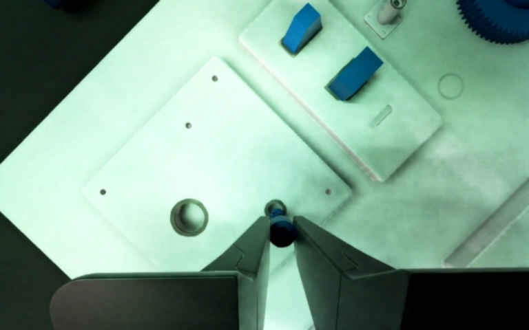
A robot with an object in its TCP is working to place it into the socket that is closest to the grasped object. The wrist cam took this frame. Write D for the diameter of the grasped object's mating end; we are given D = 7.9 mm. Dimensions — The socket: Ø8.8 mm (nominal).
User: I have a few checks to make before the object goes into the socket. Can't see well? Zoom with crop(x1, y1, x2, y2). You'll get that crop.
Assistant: crop(230, 170, 330, 270)
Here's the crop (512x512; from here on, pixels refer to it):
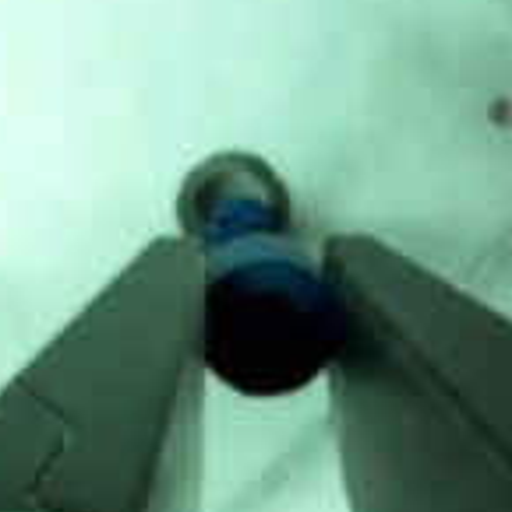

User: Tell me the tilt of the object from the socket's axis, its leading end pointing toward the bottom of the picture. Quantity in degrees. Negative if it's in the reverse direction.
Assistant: -4

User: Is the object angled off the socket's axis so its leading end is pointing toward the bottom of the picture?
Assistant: no

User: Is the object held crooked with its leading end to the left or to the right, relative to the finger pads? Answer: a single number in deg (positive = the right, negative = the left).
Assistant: 0

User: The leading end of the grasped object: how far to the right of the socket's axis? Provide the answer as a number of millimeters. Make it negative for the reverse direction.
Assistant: 1.0

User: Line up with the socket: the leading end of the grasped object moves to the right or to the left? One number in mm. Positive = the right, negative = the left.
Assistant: -1.0

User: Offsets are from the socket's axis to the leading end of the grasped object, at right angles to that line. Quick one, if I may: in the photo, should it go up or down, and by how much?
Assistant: Up, 1.7 mm

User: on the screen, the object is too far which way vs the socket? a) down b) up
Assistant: a
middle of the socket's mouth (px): [233, 209]
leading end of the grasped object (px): [243, 230]
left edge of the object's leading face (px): [206, 231]
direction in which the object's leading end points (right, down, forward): [-0.02, -0.09, 1.00]
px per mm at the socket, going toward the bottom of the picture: 8.9

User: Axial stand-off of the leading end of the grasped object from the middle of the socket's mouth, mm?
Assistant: Unclear when looking along the axis: about 0 to 11 mm. A side view would help.
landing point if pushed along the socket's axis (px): [241, 224]
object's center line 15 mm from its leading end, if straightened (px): [252, 268]
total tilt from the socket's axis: 4°
